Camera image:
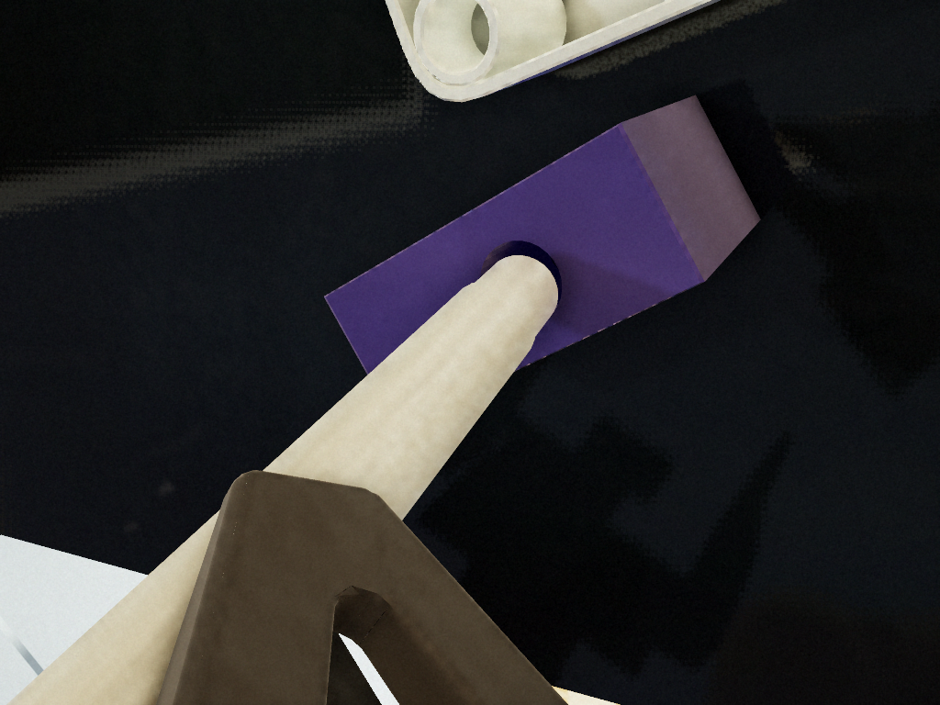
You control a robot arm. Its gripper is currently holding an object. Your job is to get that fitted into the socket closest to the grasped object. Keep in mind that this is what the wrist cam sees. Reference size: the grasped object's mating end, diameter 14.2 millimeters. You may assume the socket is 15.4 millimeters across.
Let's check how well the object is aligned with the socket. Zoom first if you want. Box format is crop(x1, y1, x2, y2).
crop(340, 160, 610, 430)
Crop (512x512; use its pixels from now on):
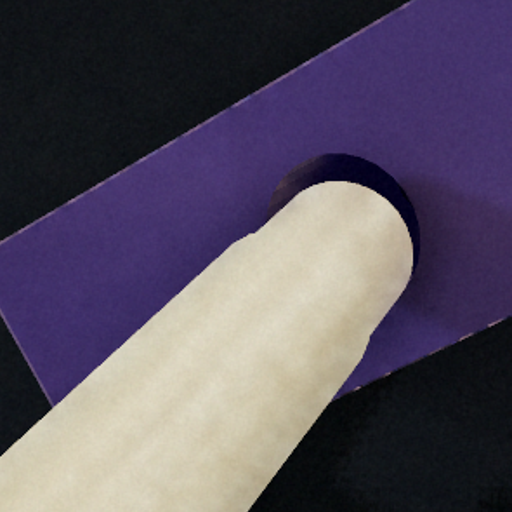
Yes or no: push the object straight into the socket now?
No. Swing the object's tail end 5° to the left and 3° toward the top of the picture, pivoting on its leading end. Move the object 4 mm to the left and 1 mm toward the bottom of the picture. Then slide it straight in.
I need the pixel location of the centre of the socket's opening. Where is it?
(341, 235)
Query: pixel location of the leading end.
(346, 247)
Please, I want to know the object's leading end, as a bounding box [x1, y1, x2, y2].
[277, 178, 415, 315]
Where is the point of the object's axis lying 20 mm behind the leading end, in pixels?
(276, 324)
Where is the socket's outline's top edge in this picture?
(343, 153)
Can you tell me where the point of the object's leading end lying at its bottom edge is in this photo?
(345, 315)
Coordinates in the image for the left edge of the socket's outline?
(265, 226)
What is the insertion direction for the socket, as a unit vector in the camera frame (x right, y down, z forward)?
[0.41, -0.30, 0.86]
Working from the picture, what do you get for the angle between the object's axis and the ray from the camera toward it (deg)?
24°
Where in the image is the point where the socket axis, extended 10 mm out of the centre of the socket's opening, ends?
(300, 262)
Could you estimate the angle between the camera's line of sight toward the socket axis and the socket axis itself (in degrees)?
26°
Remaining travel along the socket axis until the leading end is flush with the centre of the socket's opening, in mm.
8 mm
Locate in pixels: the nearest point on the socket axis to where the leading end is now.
(308, 256)
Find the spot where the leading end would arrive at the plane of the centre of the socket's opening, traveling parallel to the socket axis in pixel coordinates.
(377, 226)
